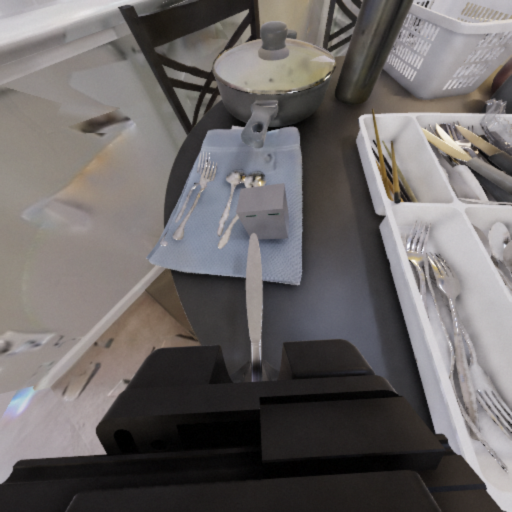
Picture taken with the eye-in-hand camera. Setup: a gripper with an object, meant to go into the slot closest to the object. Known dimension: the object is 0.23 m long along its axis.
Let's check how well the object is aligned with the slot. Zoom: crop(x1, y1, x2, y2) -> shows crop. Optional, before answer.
crop(200, 200, 300, 300)
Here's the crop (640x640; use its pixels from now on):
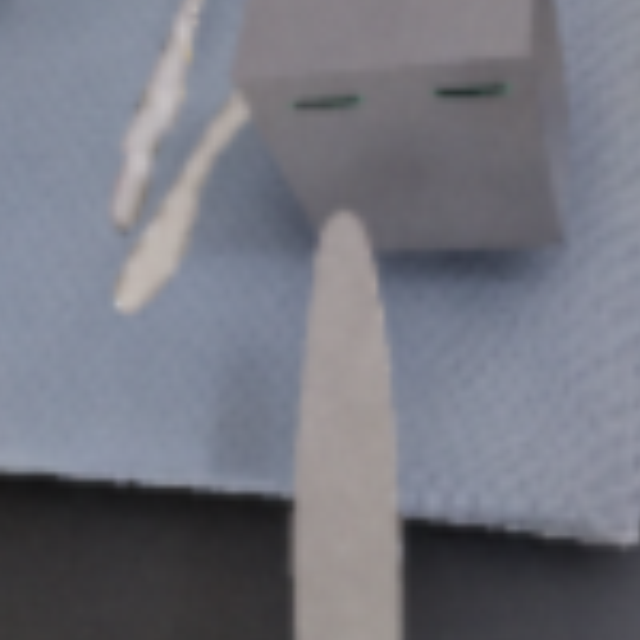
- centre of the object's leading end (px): (342, 213)
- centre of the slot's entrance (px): (326, 103)
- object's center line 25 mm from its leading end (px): (345, 336)
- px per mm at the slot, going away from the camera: 3.3
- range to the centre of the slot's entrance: 20.3 cm
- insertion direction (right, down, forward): [0.12, -0.90, 0.41]
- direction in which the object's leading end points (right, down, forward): [-0.03, -0.92, 0.40]
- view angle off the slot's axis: 52.6°
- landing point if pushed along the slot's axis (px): (354, 127)
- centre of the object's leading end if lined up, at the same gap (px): (312, 190)

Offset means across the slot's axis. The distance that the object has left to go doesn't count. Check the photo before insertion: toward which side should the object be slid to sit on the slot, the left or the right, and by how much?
The left, 6 mm

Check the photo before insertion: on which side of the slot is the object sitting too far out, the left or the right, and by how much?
The right, 6 mm

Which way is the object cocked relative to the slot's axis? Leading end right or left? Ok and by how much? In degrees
8.6° left
